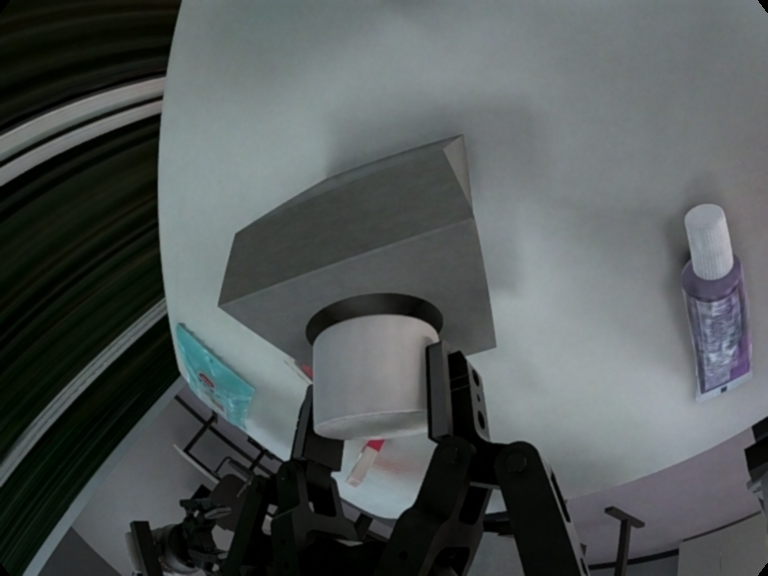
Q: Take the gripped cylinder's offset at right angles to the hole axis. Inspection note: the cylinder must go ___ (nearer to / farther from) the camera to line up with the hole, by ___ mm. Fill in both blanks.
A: Nearer to, 4.8 mm
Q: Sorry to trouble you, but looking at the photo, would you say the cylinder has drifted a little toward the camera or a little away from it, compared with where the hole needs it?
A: away
